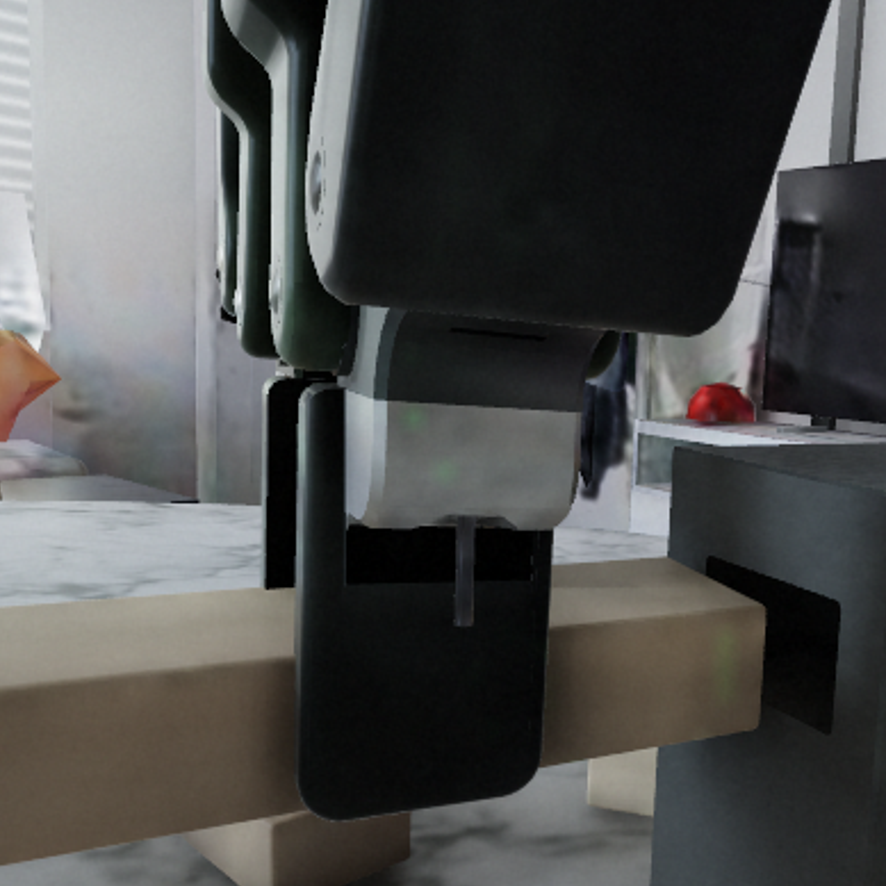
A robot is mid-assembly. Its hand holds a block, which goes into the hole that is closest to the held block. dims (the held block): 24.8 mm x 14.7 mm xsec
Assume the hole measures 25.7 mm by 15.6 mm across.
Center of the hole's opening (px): (764, 638)
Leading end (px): (711, 635)
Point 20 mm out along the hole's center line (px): (621, 662)
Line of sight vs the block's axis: 60.8°
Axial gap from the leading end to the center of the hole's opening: 4.1 mm
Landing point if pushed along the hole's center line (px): (737, 631)
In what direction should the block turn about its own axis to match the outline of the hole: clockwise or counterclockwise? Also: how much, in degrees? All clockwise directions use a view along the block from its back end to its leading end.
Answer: Counterclockwise, 0.9°
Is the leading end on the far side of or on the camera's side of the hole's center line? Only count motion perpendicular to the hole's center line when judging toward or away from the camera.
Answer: Far side
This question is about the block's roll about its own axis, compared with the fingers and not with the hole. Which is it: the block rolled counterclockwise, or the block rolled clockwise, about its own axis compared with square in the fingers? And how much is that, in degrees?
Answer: Clockwise, 1.4°
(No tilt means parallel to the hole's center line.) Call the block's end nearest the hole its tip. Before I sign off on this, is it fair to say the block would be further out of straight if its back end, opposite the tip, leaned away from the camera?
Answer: Yes
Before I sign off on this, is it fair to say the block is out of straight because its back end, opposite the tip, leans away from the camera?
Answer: Yes
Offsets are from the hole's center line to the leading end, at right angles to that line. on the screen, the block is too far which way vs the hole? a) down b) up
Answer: b
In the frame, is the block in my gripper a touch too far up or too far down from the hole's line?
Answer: up
